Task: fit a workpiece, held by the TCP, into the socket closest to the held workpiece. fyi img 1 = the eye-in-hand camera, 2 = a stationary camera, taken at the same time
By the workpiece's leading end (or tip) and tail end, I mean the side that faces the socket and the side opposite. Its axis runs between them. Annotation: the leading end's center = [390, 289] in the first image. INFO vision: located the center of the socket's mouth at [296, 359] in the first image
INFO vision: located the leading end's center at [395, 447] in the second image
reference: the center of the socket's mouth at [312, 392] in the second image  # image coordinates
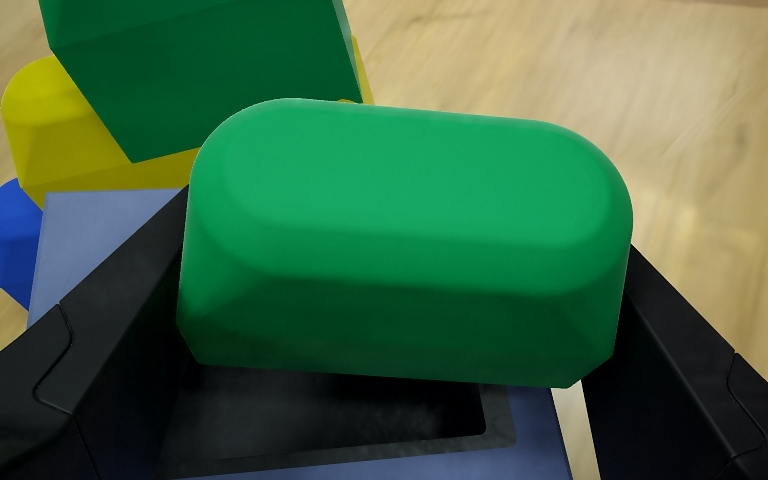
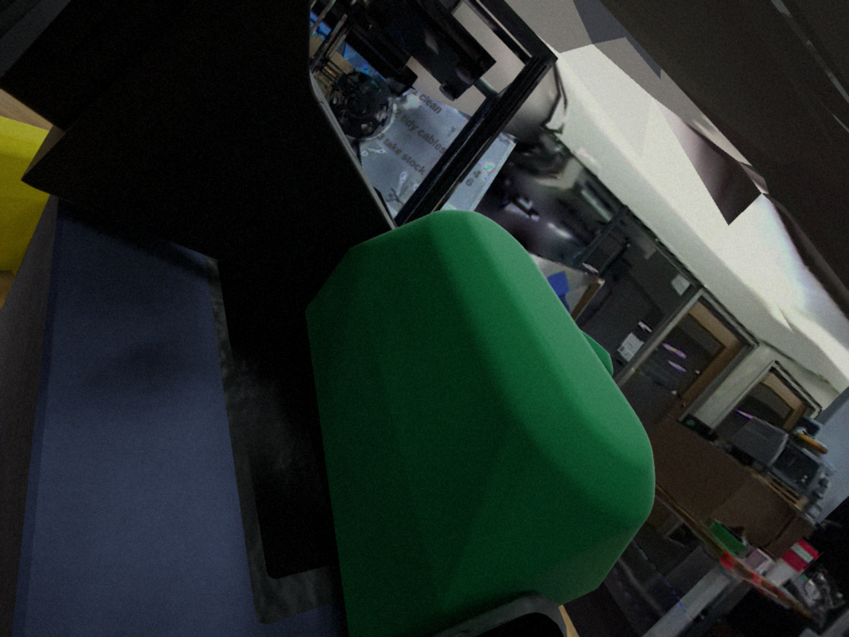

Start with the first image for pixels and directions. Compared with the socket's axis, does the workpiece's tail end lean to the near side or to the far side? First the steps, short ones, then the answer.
If it were straight, the workpiece would be seen about 28° from end-on
It's seen about 22° from end-on
Its tail end leans 28 - 22 = 6° to the near side, so its leading end points to the far side
Answer: Near side
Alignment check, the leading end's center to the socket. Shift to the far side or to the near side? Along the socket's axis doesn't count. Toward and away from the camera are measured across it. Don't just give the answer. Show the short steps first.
The first image: leading end at [390, 289], socket at [296, 359]
The second image: leading end at [395, 447], socket at [312, 392]
Let g be the gap along the axis, d the offset away from the first image's camera, and s the offset to the right in the first image
s ≈ 14.4 mm
In the first image it looks 12.7 mm out along the axis: 0.36 g + 0.92 d - 0.15 s = 12.7
In the second image it looks 4.1 mm out along the axis: 0.74 g + 0.41 d - 0.54 s = 4.1
Solving: g = 9.1 mm, d = 12.6 mm
Answer: Near side
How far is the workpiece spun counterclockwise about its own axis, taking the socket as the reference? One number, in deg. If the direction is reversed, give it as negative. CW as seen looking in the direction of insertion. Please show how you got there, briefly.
Across its leading end, its midline runs from [208, 275] to [566, 302]
Matched to the socket, that would run from [206, 302] to [562, 277]
So it's rolled about 9° clockwise
Answer: -9
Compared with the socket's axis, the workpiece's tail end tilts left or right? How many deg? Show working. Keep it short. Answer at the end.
Leading end at [390, 289]
30 mm back along its center line: [411, 211]
If it were straight, that would be at [417, 194]
The difference has a component of 4.1 px left
At about 7.08 px/mm, that's 4.1 / 7.08 = 0.6 mm
Its tail end leans asin(0.6 / 30) = 1° that way, so its leading end points right
Answer: 1° left
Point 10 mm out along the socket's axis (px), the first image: [297, 338]
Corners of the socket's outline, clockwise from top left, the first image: [112, 288], [456, 270], [487, 434], [98, 470]
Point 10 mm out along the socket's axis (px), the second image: [340, 365]
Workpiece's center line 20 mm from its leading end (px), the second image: [461, 387]
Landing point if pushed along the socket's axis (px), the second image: [366, 468]
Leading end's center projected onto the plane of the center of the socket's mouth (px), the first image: [384, 311]
